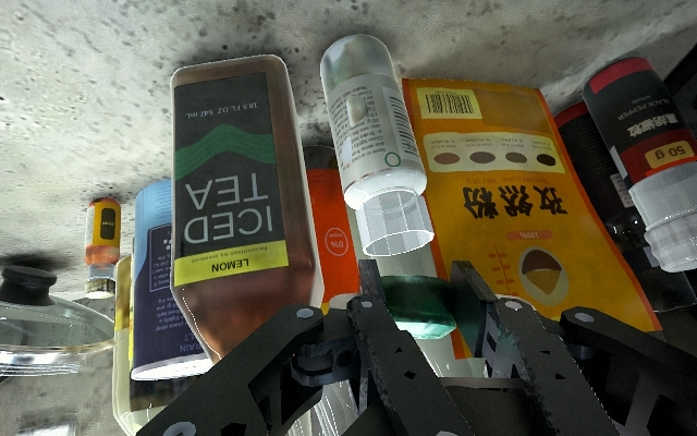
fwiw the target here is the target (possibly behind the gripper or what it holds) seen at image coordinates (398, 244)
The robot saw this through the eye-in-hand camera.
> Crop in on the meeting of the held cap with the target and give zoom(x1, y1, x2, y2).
zoom(320, 200, 480, 360)
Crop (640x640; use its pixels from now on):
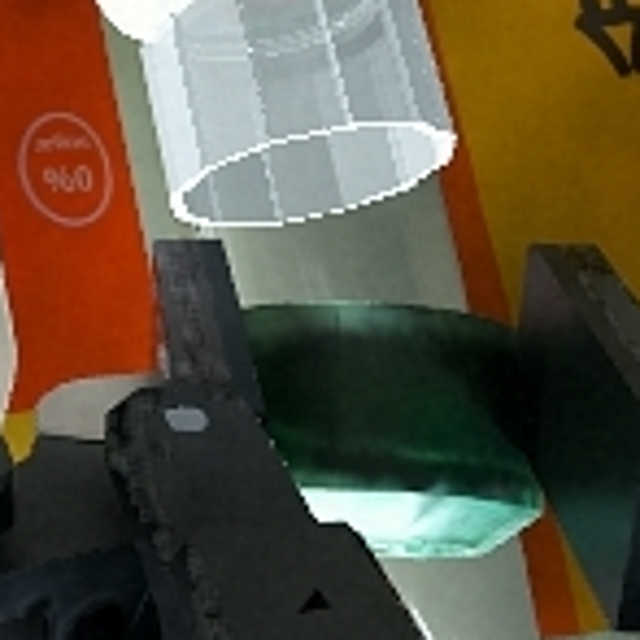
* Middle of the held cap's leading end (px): (350, 335)
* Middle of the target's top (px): (311, 178)
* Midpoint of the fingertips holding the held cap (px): (367, 327)
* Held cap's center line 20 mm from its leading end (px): (352, 519)
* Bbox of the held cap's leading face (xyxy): [177, 299, 529, 365]
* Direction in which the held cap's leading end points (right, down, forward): [0.04, -0.94, 0.33]
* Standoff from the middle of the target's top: 18.2 mm
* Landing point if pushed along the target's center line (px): (313, 184)
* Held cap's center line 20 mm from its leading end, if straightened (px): (393, 515)
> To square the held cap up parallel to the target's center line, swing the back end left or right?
Right
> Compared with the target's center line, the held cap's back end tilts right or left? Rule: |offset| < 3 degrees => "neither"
Left
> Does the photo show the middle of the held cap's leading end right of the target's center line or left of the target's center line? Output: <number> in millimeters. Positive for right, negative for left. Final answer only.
0.1
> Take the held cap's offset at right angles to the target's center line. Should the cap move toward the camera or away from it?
toward
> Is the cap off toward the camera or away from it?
away
